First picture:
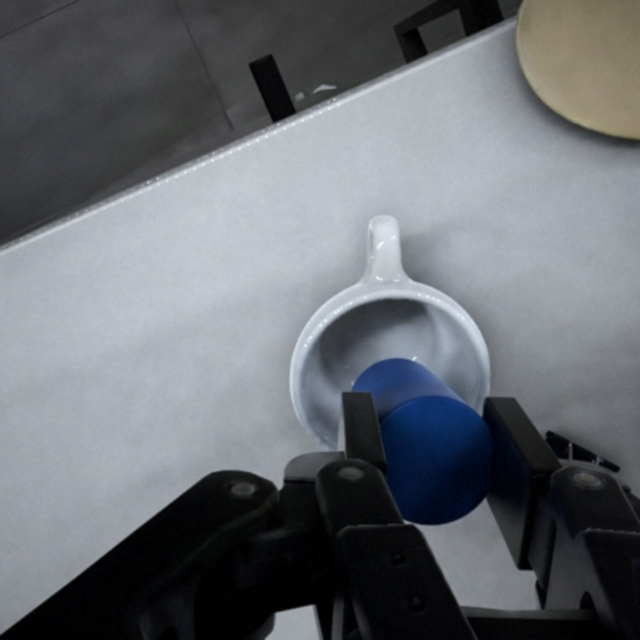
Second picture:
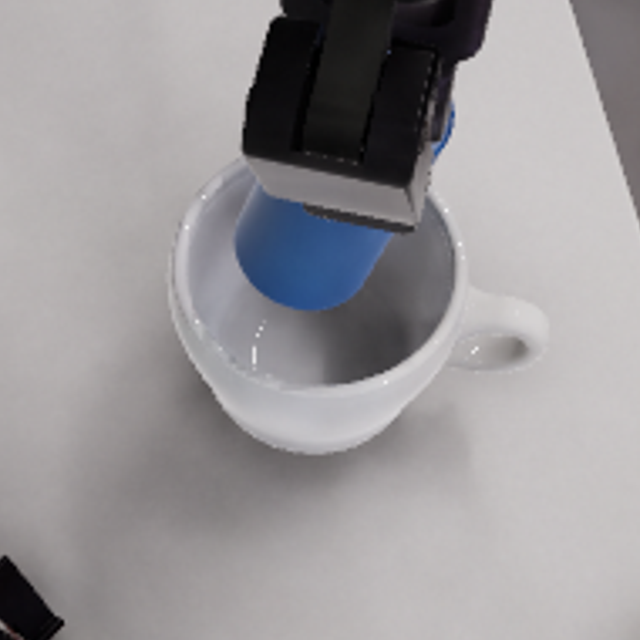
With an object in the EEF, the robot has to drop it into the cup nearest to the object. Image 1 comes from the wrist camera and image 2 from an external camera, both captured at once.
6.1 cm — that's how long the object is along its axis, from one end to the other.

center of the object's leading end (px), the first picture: [396, 405]
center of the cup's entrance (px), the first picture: [392, 386]
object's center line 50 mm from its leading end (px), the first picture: [424, 448]
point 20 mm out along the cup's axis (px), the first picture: [402, 413]
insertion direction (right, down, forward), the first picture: [-0.04, -0.30, 0.95]
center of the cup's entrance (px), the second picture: [319, 263]
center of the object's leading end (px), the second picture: [302, 248]
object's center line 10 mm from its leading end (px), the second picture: [314, 225]
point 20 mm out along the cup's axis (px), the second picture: [323, 215]
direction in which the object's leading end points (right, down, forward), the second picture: [-0.30, 0.47, 0.83]
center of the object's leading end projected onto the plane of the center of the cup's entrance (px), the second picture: [301, 262]
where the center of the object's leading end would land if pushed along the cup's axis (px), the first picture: [393, 397]
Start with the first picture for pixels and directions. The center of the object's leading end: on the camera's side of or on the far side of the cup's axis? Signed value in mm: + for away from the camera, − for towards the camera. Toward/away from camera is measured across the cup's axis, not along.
4
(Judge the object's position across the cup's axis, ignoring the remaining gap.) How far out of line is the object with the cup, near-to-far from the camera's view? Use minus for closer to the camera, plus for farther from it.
+4 mm
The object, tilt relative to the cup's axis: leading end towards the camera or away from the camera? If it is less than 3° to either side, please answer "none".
away
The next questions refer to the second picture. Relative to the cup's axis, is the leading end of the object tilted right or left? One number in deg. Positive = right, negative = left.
-12
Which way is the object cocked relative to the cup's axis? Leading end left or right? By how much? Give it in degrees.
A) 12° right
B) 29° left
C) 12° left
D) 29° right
C
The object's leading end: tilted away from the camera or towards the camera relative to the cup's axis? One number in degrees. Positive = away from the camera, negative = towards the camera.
1
